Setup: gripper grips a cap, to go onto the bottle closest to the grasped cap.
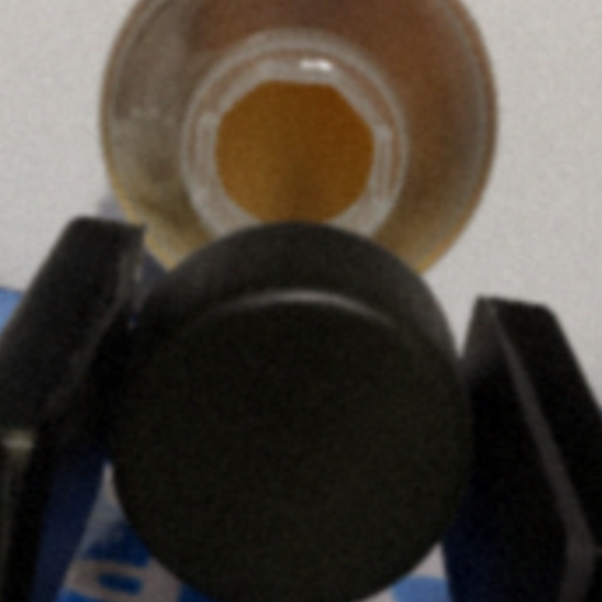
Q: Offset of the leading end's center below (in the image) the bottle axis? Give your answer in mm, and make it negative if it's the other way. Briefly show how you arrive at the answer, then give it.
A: Leading end at [291, 380], bottle at [292, 168]
Gap along the axis ≈ 35.9 mm
Pushed straight on, it lands at [298, 290]
Its miss has a component of 121.6 px toward the bottom of the picture
Scale that way ≈ 8.53 px/mm
Offset = 121.6 / 8.53 = 14.3 mm
So: 14.3
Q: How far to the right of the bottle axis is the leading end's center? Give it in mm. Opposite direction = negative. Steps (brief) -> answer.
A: Leading end at [291, 380], bottle at [292, 168]
Gap along the axis ≈ 35.9 mm
Pushed straight on, it lands at [298, 290]
Its miss has a component of 5.4 px right
Scale that way ≈ 8.51 px/mm
Offset = 5.4 / 8.51 = 0.6 mm
So: 0.6
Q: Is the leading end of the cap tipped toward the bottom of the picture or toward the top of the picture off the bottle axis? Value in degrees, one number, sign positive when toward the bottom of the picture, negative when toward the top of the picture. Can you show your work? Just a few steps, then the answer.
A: Leading end at [291, 380]
10 mm back along its center line: [291, 438]
If it were straight, that would be at [288, 416]
The difference has a component of 22.1 px toward the bottom of the picture
At about 12.38 px/mm, that's 22.1 / 12.38 = 1.8 mm
Its rear end leans asin(1.8 / 10) = 10° that way, so its leading end points toward the top of the picture
So: -10
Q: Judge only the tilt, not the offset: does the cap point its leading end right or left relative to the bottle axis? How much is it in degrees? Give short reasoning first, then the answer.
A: Leading end at [291, 380]
10 mm back along its center line: [291, 438]
If it were straight, that would be at [288, 416]
The difference has a component of 2.2 px right
At about 12.33 px/mm, that's 2.2 / 12.33 = 0.2 mm
Its rear end leans asin(0.2 / 10) = 1° that way, so its leading end points left
So: left, 1 degree
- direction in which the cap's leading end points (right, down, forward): [-0.01, -0.17, 0.99]
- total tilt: 10 degrees
